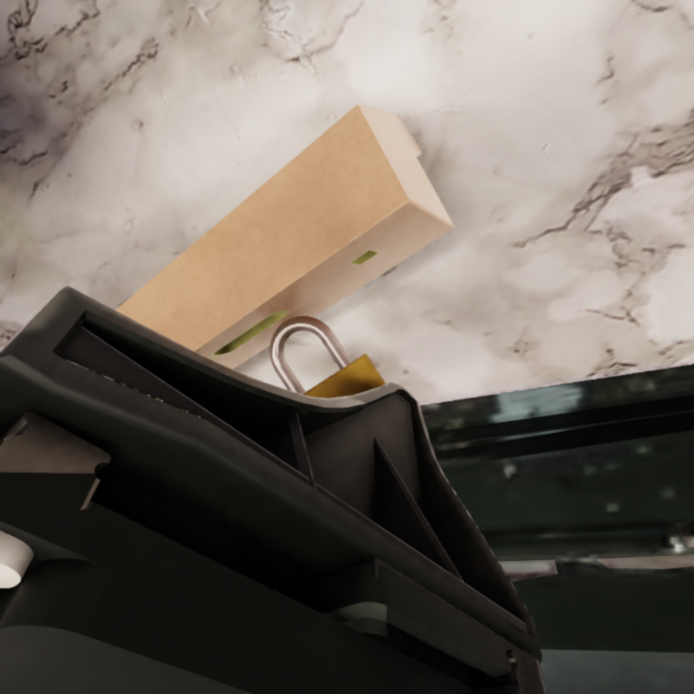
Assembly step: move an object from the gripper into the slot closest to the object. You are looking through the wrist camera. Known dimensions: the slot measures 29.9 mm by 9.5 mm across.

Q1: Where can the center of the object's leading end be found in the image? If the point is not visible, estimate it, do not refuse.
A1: [284, 321]
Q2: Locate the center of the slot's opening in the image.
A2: [249, 334]
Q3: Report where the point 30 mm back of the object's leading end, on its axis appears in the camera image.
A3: [332, 394]
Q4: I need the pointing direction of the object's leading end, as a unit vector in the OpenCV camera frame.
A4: [-0.55, -0.83, 0.01]
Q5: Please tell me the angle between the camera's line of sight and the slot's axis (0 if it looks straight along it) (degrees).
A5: 76 deg
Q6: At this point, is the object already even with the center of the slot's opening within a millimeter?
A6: Yes
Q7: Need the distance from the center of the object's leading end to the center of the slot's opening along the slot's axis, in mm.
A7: 0 mm
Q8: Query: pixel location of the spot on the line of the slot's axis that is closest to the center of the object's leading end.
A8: [249, 335]
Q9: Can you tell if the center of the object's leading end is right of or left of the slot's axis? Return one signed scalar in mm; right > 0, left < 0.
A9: 12
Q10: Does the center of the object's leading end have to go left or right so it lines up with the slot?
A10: Left
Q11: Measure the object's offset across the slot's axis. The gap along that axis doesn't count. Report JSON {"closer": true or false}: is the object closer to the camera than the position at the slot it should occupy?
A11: {"closer": false}
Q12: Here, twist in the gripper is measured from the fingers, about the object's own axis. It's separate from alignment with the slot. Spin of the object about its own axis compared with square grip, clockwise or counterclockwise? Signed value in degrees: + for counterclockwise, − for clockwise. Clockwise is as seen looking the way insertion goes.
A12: -9
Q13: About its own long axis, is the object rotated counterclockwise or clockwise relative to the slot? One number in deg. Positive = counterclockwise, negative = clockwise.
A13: -8
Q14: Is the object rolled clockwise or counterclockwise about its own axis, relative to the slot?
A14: Clockwise
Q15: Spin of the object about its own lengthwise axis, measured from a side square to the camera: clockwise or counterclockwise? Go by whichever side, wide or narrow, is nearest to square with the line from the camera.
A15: Counterclockwise
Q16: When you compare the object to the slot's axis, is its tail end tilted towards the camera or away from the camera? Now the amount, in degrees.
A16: Away, 6 deg
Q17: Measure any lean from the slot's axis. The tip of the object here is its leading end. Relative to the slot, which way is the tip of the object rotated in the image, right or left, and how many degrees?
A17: Left, 8 degrees
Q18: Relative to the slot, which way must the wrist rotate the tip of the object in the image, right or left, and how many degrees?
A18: Right, 8 degrees
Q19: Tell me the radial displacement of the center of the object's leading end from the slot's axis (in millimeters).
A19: 13 mm
